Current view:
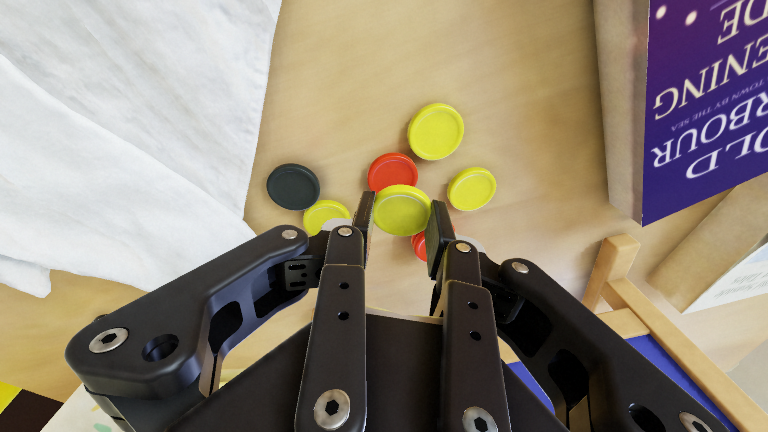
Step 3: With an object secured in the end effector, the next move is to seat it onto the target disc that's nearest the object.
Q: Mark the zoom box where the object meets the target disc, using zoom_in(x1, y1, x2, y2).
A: zoom_in(350, 120, 480, 250)
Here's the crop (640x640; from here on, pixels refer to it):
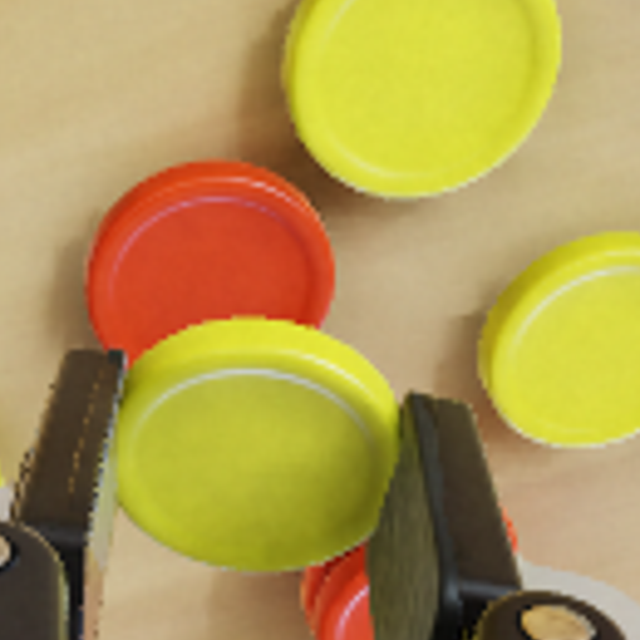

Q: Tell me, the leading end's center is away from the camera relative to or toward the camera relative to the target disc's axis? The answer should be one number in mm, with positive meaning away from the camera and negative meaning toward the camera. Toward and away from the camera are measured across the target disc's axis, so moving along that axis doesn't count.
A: -0.1

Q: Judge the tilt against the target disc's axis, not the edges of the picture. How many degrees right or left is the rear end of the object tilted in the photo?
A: 12° left.

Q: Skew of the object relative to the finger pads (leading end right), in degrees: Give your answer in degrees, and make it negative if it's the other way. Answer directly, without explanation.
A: 0

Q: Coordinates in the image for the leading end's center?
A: (254,435)

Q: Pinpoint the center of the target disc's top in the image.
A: (211,294)

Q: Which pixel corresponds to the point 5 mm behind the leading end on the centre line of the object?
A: (251,467)

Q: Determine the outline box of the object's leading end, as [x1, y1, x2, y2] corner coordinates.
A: [107, 314, 404, 540]

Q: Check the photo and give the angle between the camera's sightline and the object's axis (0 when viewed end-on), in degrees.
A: 41

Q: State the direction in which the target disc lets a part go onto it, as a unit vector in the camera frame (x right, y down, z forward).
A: [-0.09, -0.60, 0.79]

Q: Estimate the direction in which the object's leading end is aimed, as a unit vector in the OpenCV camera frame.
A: [0.10, -0.67, 0.74]

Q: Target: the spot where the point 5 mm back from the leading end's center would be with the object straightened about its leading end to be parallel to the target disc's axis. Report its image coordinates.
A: (261,463)

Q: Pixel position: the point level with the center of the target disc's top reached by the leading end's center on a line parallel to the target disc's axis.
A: (218,291)
